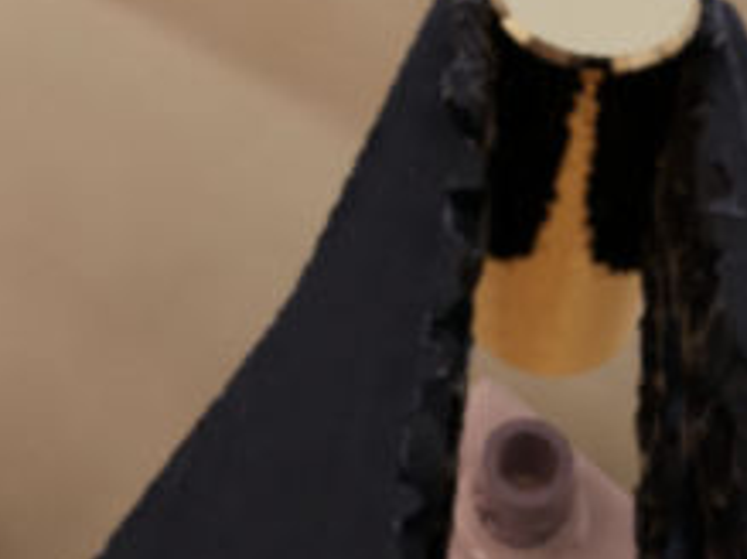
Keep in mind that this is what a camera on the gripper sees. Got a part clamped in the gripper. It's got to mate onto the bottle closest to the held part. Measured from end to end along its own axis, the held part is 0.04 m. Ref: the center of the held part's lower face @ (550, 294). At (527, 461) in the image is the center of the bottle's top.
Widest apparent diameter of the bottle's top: 98 px
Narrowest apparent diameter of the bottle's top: 89 px
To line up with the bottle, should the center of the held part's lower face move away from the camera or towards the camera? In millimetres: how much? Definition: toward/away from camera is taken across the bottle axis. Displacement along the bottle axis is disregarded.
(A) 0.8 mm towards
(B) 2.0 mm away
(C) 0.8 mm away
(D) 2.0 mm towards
A
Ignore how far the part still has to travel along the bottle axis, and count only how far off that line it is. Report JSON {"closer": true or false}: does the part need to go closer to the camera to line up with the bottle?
{"closer": true}
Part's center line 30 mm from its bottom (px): (582, 77)
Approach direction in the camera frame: [-0.04, 0.74, 0.67]
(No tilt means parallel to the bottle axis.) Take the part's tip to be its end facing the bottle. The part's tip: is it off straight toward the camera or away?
Away, by 4°.
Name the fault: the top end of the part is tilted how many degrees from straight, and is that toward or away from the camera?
4 degrees toward the camera
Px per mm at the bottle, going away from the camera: 8.9
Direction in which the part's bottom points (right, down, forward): [-0.03, 0.70, 0.71]
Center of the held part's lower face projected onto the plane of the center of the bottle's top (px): (527, 453)
